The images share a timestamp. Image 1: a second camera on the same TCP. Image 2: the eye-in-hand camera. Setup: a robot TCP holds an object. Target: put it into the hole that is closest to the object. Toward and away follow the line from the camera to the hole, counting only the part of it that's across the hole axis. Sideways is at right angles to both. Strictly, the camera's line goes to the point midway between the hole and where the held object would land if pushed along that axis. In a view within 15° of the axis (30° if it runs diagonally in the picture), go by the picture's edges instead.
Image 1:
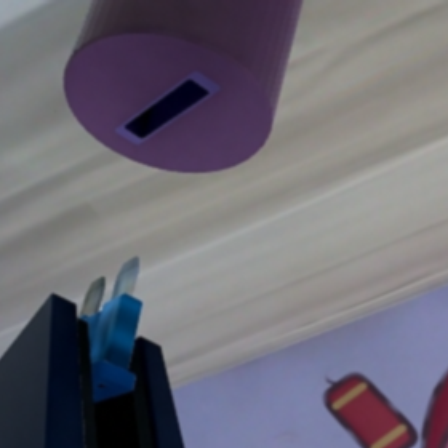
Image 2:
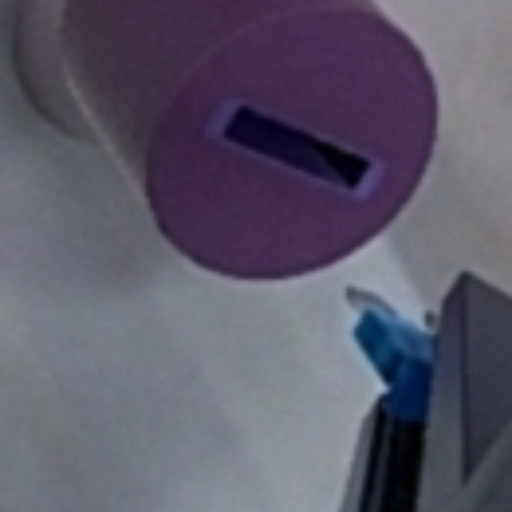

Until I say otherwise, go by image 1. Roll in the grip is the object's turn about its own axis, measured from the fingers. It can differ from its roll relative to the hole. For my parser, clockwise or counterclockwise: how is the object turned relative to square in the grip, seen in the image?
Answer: counterclockwise
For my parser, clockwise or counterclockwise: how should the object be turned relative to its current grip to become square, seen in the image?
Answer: clockwise
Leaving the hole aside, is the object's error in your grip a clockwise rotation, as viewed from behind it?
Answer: No
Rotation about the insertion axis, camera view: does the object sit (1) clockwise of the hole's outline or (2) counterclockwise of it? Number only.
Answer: 2
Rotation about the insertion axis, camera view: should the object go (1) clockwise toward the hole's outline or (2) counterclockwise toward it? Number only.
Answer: 1
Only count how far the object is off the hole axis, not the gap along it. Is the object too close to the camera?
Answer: Yes.
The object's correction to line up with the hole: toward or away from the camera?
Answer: Away
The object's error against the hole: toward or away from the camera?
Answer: Toward
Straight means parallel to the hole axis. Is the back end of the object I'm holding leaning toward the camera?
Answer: Yes.
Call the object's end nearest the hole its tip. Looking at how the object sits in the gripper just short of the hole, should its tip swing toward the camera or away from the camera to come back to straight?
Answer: Its tip should swing 2° toward the camera.
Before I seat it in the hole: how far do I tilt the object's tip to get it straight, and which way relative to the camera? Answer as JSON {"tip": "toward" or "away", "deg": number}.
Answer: {"tip": "toward", "deg": 2}
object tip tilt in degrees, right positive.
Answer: -2
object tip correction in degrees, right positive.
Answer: 2
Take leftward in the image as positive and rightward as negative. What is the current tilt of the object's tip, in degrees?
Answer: 2°
